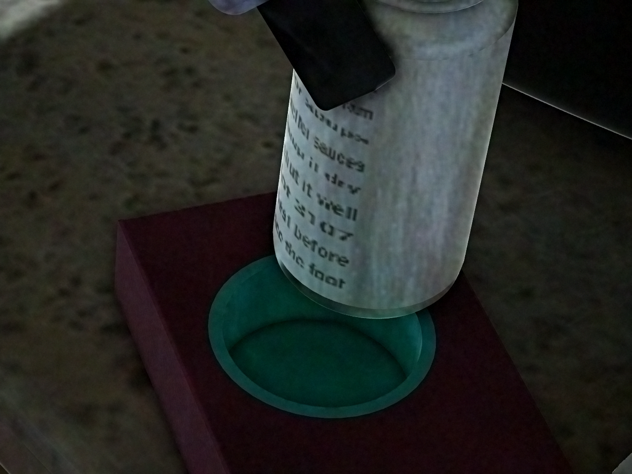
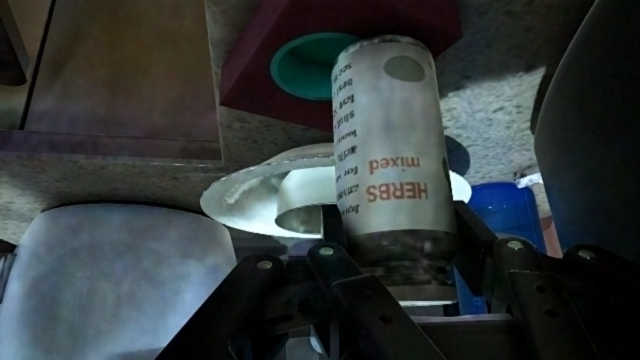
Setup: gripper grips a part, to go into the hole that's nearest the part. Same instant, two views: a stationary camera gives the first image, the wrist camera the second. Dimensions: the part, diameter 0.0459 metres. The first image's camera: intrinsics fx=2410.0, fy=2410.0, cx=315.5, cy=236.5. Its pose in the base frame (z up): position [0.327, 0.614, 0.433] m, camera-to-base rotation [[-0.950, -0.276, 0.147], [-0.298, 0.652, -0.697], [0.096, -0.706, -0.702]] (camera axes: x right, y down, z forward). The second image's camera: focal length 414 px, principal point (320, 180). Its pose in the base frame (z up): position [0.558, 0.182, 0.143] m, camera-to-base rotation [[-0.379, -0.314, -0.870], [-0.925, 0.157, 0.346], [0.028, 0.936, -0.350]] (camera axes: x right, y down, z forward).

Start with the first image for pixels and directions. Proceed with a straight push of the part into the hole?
No. Move the part 7.6 mm left and 24.7 mm closer to the camera. Then push it straight in.
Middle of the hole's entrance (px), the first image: (322, 330)
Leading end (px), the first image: (366, 255)
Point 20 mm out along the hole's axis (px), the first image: (331, 270)
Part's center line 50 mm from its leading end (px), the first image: (393, 100)
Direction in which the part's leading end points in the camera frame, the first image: [-0.10, 0.70, 0.71]
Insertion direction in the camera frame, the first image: [-0.10, 0.71, 0.70]
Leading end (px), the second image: (381, 64)
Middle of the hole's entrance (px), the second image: (326, 70)
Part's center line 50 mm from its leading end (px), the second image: (390, 165)
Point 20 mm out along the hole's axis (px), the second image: (328, 107)
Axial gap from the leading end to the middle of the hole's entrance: 2.1 mm
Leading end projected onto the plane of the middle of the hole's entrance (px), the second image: (380, 60)
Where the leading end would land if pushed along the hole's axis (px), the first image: (365, 261)

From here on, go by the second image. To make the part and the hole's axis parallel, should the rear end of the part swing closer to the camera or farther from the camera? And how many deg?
Closer, 0.7°
